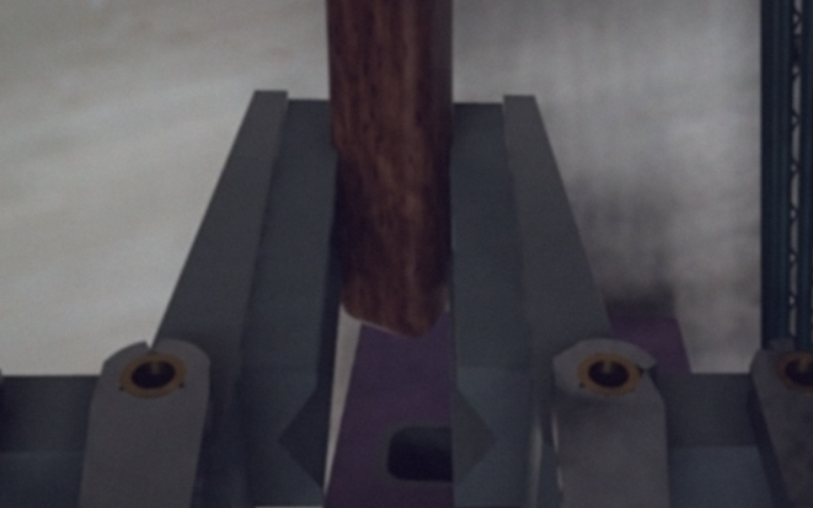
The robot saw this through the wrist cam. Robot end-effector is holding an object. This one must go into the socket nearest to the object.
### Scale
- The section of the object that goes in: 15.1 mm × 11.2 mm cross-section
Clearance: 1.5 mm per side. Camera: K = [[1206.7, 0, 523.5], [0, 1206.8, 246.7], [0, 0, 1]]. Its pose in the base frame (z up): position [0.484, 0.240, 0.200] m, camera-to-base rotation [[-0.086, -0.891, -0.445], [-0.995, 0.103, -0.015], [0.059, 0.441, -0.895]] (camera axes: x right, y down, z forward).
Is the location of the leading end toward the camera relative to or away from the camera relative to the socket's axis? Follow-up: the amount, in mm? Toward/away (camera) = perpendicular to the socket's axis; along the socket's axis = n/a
Toward, 0.4 mm
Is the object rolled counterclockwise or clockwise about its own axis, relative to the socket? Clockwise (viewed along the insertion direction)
Clockwise
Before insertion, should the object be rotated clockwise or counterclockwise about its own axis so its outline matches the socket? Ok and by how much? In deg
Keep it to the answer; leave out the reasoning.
Counterclockwise, 25°
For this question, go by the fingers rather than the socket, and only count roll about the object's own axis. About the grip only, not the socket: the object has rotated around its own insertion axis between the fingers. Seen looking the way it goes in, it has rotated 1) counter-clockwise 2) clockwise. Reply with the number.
2
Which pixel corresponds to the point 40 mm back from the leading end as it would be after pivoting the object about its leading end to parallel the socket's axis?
(391, 50)
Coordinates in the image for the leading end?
(394, 317)
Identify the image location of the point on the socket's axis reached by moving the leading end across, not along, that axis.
(448, 315)
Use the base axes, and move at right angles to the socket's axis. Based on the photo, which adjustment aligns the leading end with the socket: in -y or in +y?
-y
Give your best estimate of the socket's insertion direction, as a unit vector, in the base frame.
[-0.99, 0.12, 0.00]
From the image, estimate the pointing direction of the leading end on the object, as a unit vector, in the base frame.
[-0.98, 0.13, -0.17]
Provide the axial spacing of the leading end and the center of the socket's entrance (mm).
24.5 mm
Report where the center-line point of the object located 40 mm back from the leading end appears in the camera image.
(390, 70)
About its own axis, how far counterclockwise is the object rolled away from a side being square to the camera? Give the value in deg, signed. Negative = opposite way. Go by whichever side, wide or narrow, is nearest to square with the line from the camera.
-30
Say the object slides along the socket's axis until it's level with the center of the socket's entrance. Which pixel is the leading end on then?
(395, 455)
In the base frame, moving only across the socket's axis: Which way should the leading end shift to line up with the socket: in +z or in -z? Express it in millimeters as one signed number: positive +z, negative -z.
-0.5
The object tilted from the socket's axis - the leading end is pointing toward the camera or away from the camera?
Away
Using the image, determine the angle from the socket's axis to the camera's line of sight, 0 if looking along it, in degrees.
54°
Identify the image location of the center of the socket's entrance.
(446, 453)
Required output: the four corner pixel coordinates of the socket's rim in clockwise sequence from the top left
(392, 426), (504, 428), (504, 482), (384, 480)
